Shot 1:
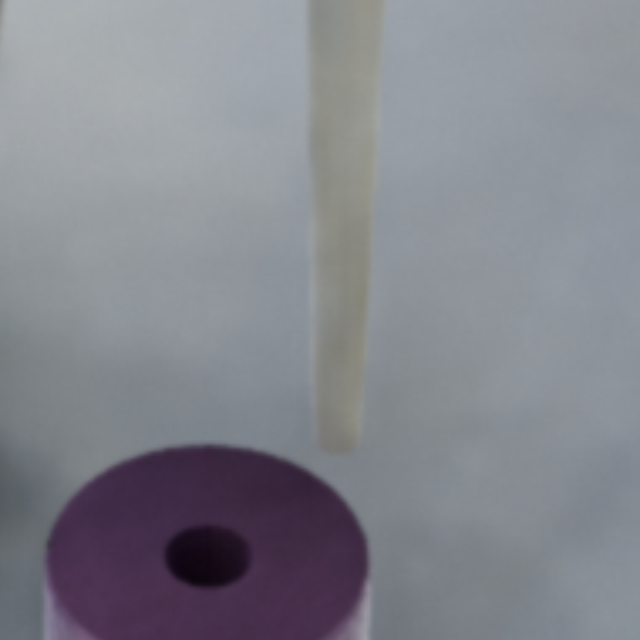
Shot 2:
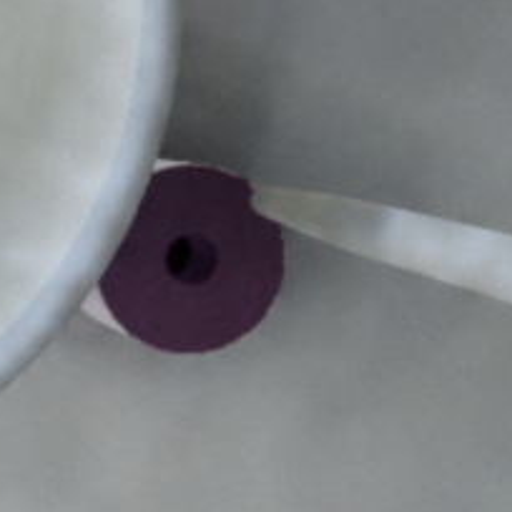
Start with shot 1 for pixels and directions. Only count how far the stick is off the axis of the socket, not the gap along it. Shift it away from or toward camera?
Toward
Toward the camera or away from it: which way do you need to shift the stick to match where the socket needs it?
Toward
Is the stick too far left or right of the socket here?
right
